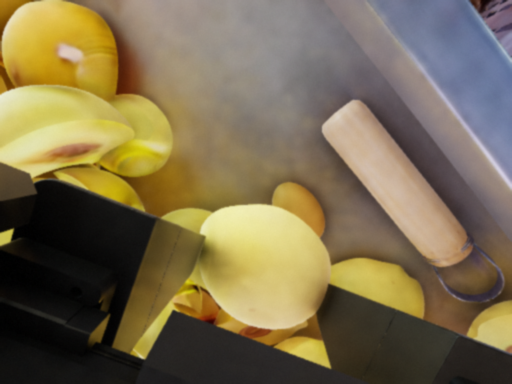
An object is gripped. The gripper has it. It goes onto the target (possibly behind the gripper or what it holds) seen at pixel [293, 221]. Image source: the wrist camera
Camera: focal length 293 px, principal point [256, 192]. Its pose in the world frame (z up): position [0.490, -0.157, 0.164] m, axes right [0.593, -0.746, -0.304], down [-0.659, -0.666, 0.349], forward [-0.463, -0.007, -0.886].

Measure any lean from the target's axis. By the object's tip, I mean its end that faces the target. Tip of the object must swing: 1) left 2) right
2
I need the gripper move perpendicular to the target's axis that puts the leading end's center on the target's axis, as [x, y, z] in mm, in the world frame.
[8.5, -2.9, 0.0]
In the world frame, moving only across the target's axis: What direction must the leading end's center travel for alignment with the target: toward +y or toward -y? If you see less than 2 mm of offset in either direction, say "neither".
-y
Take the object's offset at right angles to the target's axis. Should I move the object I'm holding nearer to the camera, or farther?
I should move it nearer.
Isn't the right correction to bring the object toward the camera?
Yes
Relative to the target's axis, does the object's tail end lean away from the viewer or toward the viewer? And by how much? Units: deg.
7.8° away
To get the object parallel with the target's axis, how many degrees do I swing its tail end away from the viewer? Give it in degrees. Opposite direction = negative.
-7.8
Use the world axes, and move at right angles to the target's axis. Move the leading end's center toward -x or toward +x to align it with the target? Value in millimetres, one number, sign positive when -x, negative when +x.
-8
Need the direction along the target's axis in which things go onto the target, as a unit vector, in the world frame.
[0.00, 0.00, -1.00]
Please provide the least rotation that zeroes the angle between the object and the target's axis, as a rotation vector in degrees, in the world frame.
[-14, 3, 0]
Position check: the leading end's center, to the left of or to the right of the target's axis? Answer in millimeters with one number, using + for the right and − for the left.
-6
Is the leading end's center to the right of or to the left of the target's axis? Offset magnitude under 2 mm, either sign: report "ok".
Left
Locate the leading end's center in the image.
[264, 260]
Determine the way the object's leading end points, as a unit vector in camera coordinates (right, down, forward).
[0.15, -0.54, 0.83]
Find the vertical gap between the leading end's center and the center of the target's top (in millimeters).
35
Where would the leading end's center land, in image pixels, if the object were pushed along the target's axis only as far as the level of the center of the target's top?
[280, 227]
